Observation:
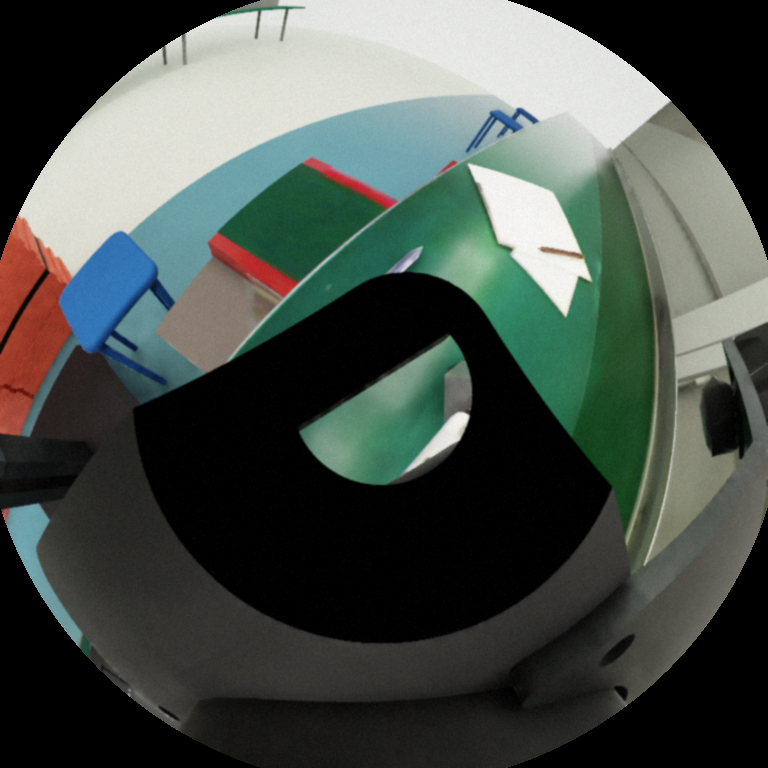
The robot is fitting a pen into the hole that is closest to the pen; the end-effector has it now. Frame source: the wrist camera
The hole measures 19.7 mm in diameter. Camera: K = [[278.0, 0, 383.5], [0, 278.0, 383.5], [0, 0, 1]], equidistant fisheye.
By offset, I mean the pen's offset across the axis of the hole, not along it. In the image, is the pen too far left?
Yes
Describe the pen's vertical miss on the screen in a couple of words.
Too far down
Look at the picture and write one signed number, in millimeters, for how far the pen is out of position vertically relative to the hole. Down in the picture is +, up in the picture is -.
+3.0 mm
